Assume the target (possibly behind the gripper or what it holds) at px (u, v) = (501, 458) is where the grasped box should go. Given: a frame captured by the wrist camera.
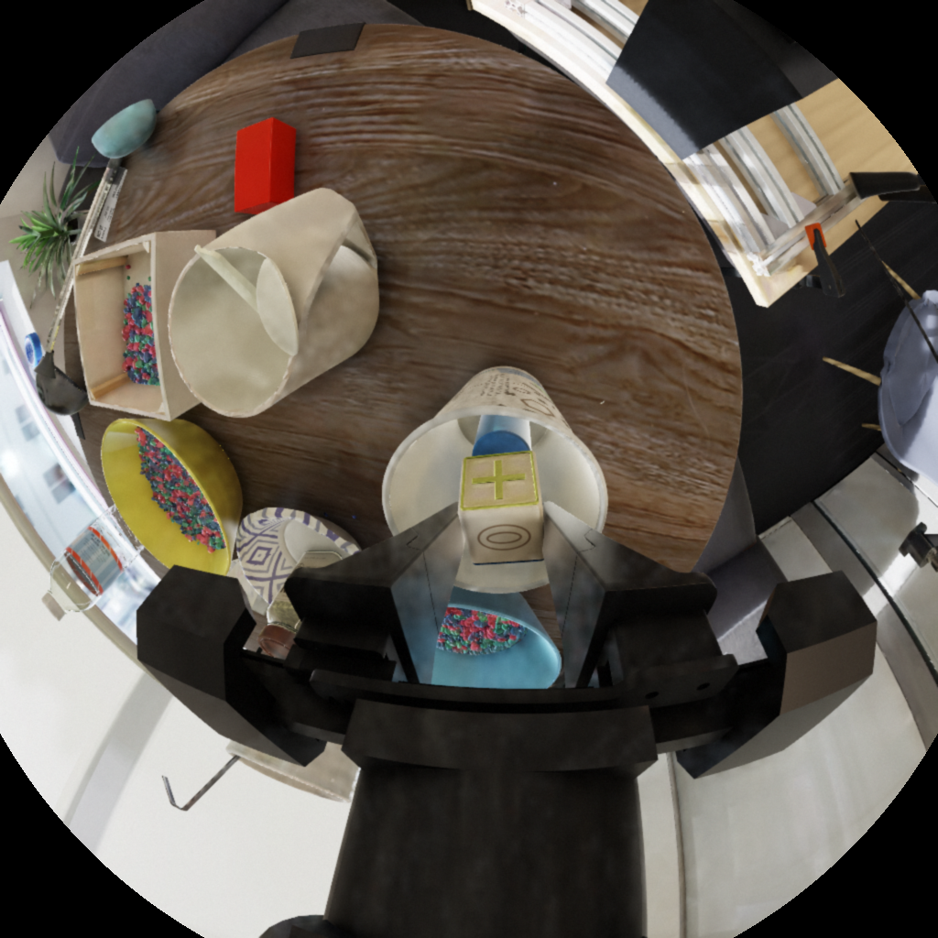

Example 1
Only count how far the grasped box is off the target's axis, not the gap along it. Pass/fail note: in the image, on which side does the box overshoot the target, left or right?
Right
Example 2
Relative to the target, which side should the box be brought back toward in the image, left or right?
Left
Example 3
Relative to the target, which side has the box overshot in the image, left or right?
Right
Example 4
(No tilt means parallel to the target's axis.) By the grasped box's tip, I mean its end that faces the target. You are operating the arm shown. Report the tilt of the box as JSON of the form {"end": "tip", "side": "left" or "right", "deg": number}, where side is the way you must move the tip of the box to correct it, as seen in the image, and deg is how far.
{"end": "tip", "side": "right", "deg": 2}
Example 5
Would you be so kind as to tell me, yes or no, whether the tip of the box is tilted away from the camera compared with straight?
No
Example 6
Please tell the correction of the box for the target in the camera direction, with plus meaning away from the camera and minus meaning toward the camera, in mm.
+4.6 mm
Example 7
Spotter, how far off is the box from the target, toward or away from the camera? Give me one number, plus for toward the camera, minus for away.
+4.6 mm
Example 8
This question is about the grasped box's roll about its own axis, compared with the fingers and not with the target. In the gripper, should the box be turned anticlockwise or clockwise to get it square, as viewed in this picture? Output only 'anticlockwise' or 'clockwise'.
clockwise
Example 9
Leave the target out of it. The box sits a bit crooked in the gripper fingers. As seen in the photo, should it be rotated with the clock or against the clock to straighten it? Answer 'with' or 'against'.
with
